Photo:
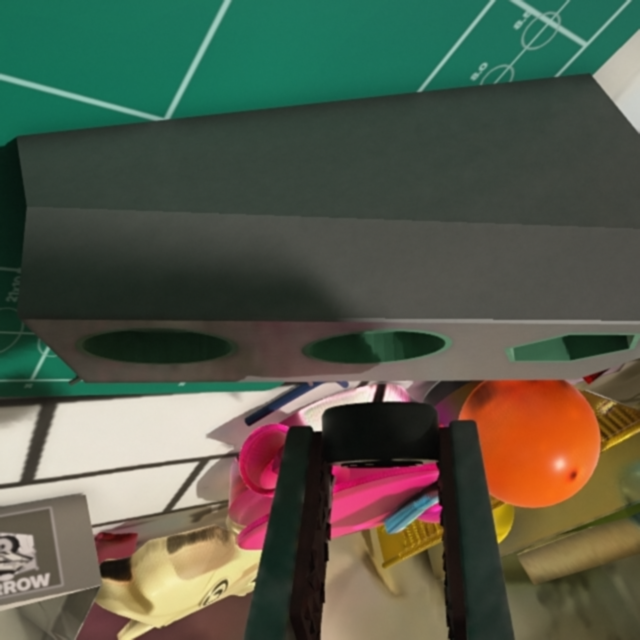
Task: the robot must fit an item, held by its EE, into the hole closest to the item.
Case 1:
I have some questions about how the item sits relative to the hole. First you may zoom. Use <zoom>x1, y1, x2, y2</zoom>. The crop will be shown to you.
<zoom>280, 290, 520, 530</zoom>
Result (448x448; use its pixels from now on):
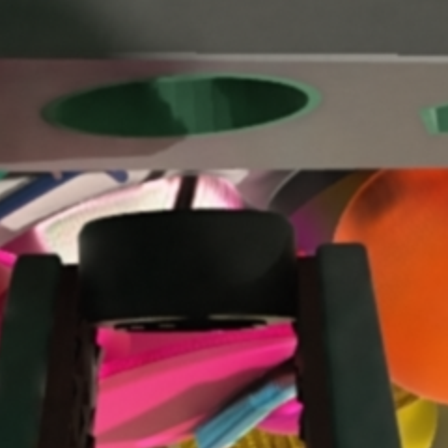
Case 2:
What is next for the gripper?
Shift the item 3.4 mm toward the camera. Then guide it straight in.
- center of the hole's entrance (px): [179, 109]
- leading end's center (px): [185, 223]
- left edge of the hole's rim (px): [52, 117]
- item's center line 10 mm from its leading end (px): [189, 314]
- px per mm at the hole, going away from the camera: 2.0
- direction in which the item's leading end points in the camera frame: [-0.02, -0.96, 0.27]
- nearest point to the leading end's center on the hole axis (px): [186, 219]
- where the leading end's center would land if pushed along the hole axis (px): [178, 116]
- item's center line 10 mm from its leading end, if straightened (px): [190, 313]
